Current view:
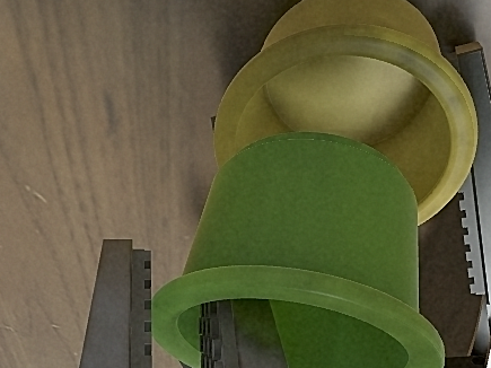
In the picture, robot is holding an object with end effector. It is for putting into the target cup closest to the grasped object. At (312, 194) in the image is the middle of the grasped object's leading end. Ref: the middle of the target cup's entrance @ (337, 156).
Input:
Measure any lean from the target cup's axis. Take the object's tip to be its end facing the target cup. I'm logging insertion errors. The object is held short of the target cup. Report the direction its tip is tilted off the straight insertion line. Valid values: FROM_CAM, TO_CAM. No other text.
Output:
TO_CAM

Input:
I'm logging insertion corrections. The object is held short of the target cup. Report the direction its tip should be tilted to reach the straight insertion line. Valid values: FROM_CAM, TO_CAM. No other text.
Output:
FROM_CAM

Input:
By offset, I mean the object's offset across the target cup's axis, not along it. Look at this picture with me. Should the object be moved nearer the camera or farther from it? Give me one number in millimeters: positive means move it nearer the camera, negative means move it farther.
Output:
-1 mm

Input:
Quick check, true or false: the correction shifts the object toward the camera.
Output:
False
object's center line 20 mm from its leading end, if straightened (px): (302, 269)
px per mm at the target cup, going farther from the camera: 3.8
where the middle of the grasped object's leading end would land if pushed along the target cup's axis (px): (318, 149)

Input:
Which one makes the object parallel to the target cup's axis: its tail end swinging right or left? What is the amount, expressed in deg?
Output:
1 deg right

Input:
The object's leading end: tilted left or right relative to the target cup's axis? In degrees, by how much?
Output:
1 deg right

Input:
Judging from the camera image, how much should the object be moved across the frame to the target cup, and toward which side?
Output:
4 mm toward the right
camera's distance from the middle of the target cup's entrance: 13.3 cm
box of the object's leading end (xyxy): [223, 130, 408, 244]
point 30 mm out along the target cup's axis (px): (327, 258)
